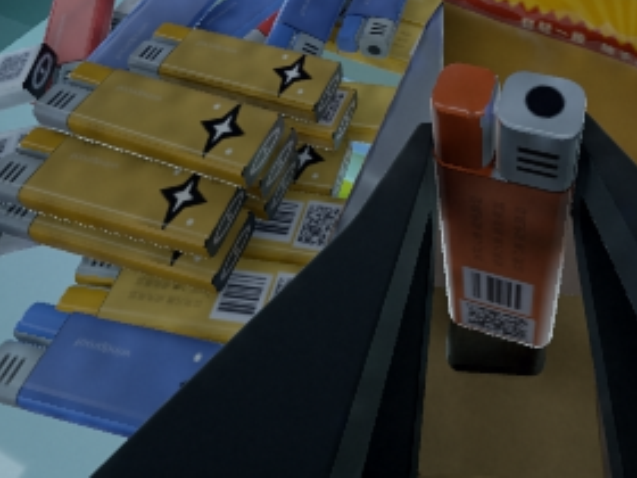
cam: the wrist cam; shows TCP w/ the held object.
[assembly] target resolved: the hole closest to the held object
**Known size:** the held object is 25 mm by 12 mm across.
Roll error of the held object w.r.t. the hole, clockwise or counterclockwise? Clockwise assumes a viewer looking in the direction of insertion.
Clockwise
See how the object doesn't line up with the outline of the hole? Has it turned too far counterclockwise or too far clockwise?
clockwise
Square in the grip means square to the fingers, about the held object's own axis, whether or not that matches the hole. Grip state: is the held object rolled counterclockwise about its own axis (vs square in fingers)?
No
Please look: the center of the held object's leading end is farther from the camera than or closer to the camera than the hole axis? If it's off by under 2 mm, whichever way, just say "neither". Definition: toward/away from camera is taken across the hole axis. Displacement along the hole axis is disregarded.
neither
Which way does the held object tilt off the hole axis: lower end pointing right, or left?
Right
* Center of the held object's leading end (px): x=502, y=309
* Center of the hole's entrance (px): x=496, y=344
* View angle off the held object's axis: 21 deg
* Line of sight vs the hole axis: 19 deg
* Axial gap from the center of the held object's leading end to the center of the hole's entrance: 21.4 mm
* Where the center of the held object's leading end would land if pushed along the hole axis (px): x=496, y=343
